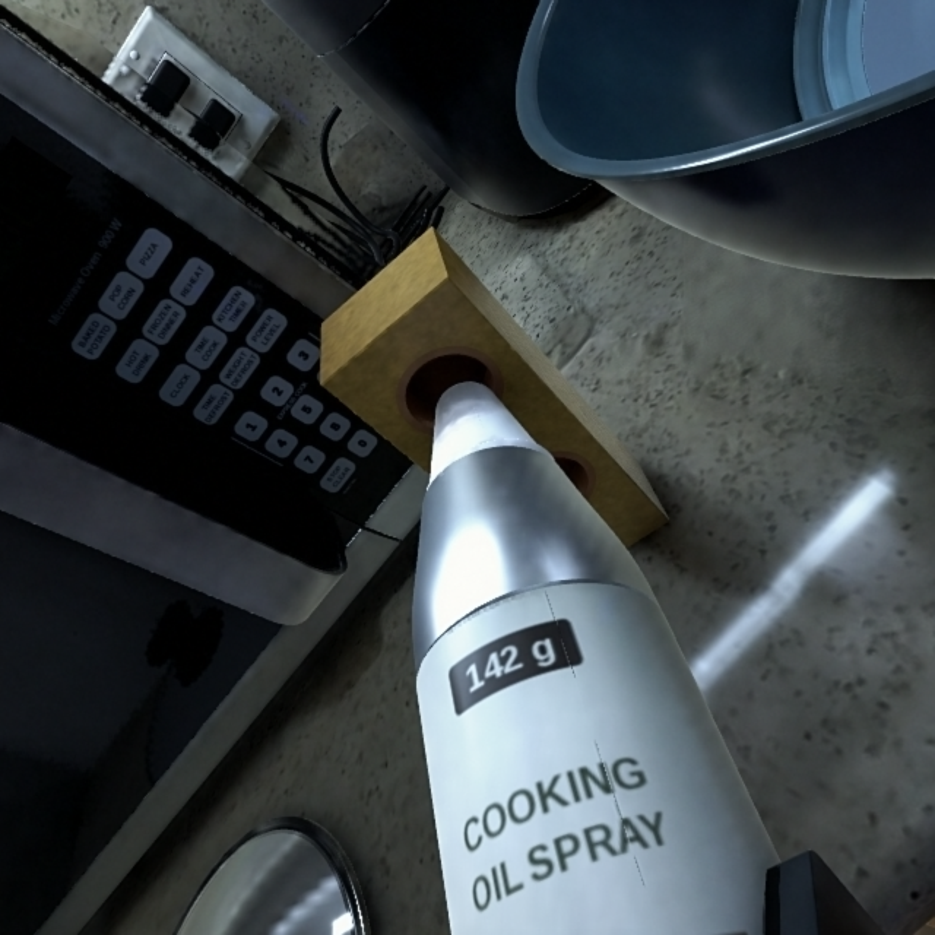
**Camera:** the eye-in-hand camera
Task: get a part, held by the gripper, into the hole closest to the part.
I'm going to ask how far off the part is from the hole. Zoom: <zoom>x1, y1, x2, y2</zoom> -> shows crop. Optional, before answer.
<zoom>340, 260, 680, 600</zoom>
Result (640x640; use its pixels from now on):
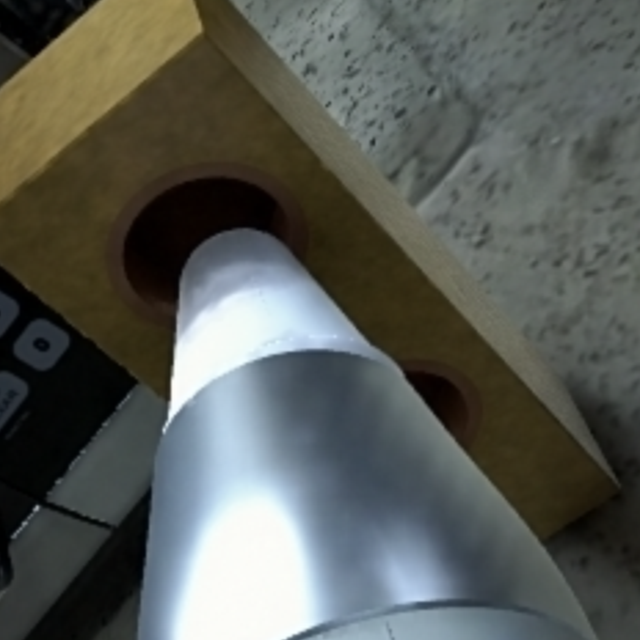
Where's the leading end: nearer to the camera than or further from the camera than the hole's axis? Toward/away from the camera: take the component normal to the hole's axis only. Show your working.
Leading end at (234, 266), hole at (207, 250)
Gap along the axis ≈ 3.6 mm
Pushed straight in, it lands at (231, 253)
Its miss has a component of 9.2 px further from the camera
Scale that way ≈ 5.15 px/mm
Offset = 9.2 / 5.15 = 1.8 mm
Answer: Further
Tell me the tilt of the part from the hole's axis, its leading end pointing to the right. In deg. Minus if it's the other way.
-1
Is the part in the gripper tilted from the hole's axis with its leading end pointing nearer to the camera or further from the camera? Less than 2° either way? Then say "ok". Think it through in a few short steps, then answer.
If it were straight, the part would be seen about 35° from end-on
It's seen about 38° from end-on
Its back end leans 38 - 35 = 3° further from the camera, so its leading end points nearer to the camera
Answer: Nearer
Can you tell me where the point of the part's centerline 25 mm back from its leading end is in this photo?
(265, 367)
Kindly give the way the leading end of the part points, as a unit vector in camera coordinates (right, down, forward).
[-0.18, -0.66, 0.73]
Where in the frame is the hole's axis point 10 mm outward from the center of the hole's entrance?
(216, 285)
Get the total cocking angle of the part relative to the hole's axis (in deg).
4
